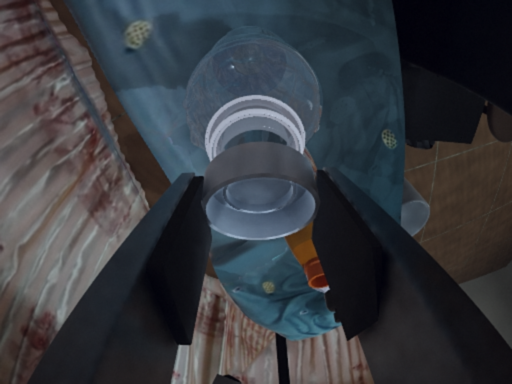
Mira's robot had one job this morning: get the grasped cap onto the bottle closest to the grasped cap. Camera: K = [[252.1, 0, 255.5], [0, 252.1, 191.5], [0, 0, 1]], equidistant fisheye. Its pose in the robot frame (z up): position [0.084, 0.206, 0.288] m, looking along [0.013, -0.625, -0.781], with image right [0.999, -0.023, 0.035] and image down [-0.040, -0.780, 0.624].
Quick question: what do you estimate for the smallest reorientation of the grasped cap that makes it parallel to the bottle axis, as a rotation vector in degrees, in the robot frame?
[-14, 0, 0]
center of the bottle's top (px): [256, 163]
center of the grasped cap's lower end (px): [259, 180]
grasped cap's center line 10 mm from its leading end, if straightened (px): [260, 201]
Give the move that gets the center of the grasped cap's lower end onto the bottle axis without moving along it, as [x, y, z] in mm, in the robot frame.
[-0.3, -0.1, 0.0]
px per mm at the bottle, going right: 2.9
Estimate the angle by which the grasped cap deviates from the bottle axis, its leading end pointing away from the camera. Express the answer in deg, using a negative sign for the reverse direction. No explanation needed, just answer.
-14
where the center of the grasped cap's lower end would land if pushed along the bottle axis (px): [257, 163]
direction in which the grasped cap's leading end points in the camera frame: [-0.04, -0.79, 0.61]
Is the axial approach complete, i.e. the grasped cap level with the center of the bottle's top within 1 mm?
no
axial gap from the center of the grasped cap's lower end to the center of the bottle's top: 10.0 mm
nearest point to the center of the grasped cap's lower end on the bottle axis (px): [258, 180]
